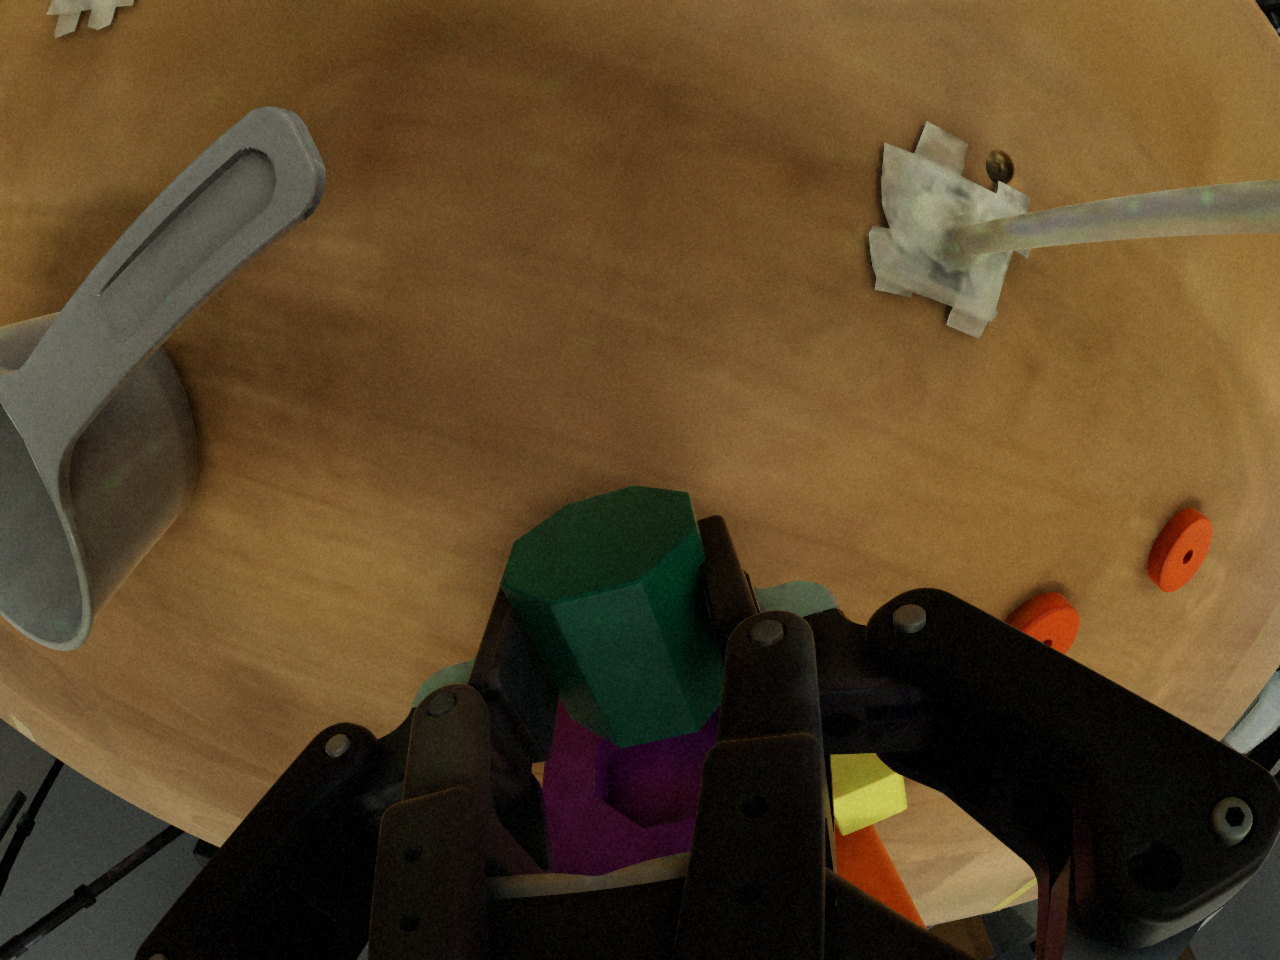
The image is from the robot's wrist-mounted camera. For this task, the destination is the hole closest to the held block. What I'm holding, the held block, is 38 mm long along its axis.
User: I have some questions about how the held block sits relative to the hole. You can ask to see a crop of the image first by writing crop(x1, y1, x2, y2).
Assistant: crop(510, 450, 930, 870)
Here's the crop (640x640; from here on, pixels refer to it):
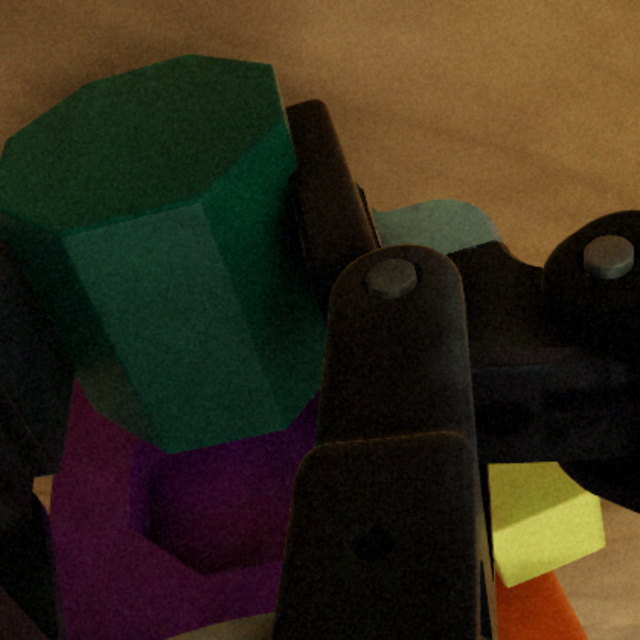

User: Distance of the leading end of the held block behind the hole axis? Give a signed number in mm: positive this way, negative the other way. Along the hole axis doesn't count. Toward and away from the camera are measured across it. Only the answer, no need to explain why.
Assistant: 3.9

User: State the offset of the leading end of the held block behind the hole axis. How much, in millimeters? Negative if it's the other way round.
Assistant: 3.9

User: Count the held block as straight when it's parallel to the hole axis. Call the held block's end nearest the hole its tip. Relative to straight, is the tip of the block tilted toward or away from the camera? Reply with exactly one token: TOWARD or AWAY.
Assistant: TOWARD

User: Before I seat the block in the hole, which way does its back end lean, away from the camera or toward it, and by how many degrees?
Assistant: Away from the camera, by 3 degrees.

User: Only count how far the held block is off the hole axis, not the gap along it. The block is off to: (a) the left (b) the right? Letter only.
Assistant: b

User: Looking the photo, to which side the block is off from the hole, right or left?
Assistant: Right

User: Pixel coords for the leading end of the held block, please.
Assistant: (220, 347)

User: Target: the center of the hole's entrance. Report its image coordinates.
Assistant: (244, 464)

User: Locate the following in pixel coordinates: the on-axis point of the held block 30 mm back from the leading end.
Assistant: (154, 182)

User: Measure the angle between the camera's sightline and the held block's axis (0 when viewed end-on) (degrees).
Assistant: 48 degrees

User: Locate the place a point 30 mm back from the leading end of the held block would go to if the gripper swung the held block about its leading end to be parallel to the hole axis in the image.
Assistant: (156, 189)
